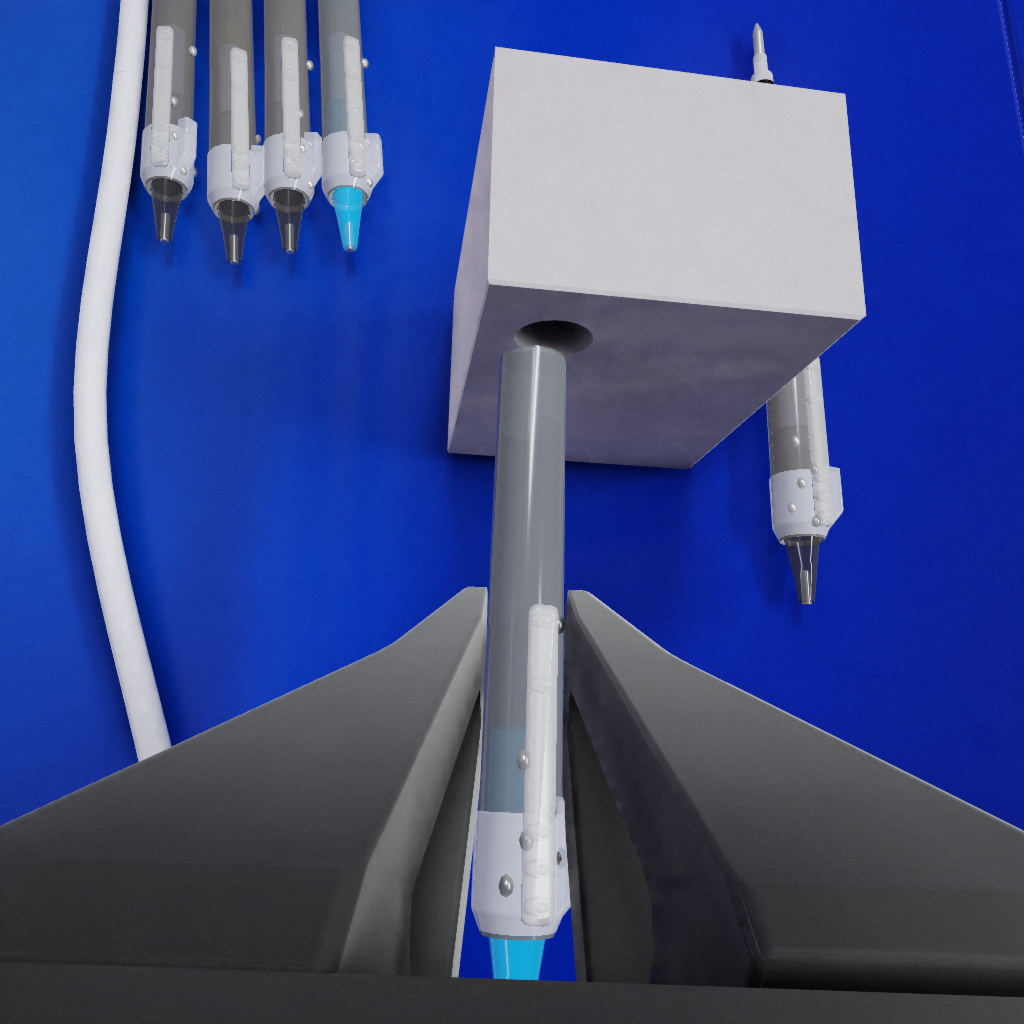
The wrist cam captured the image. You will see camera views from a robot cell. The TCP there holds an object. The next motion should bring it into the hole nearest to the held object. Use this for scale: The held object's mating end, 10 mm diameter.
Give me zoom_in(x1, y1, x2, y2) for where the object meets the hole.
zoom_in(410, 230, 780, 600)
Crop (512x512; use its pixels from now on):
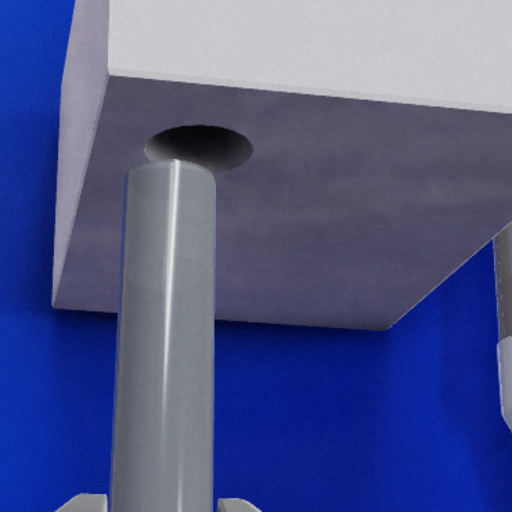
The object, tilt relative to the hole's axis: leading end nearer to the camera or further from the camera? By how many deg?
further, 3 degrees
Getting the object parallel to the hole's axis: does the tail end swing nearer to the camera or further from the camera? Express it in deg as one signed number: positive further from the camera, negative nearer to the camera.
+3
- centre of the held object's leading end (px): x=169, y=182
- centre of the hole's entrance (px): x=198, y=150
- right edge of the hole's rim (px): x=253, y=151
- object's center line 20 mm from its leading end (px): x=165, y=356
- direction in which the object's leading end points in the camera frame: [0.03, -0.95, 0.31]
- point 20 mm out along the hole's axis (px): x=196, y=327
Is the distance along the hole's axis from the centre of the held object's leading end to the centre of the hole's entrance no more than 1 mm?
no
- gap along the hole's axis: 3.4 mm
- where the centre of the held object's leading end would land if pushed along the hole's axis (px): x=170, y=152
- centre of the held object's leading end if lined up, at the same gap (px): x=198, y=180
